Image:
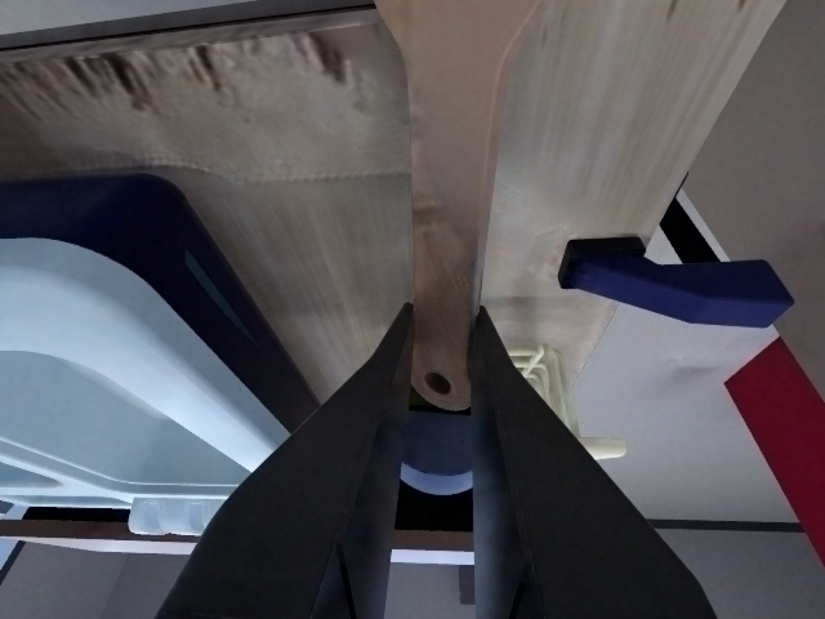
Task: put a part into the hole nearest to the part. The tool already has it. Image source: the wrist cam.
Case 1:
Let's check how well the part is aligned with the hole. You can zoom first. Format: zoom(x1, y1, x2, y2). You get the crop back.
zoom(290, 190, 590, 490)
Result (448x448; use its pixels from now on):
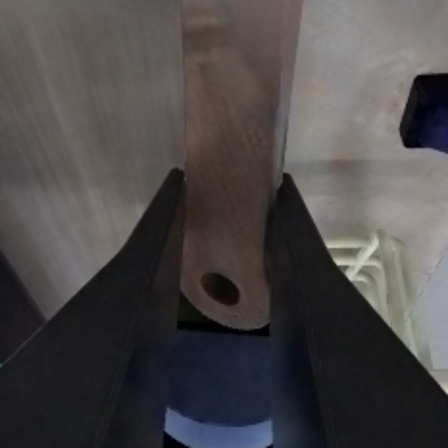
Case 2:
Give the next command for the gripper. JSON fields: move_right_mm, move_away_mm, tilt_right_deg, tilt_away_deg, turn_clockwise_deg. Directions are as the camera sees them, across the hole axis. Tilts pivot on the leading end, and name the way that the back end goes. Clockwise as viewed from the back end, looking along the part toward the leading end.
{"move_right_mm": 0.1, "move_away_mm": 2.8, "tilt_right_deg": 0, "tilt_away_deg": -12, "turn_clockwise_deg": -23}
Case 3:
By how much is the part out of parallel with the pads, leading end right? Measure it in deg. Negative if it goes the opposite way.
0
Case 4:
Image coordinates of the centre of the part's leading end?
[226, 313]
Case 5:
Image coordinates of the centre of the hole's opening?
[226, 315]
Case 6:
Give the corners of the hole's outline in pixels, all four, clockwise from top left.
[175, 295], [280, 303], [281, 337], [170, 328]
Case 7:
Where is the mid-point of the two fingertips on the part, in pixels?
[233, 195]
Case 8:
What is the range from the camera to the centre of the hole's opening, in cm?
14.4 cm
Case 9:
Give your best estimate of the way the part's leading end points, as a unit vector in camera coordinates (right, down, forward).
[0.02, 0.78, 0.63]
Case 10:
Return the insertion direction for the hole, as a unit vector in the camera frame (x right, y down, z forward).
[0.04, 0.63, 0.78]
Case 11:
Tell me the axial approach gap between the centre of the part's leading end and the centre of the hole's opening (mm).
7
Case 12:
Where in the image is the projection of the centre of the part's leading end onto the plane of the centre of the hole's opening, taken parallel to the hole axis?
[225, 326]
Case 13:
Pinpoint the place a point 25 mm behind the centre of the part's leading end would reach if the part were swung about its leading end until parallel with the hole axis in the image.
[229, 261]
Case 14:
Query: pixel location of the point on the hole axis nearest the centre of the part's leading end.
[227, 303]
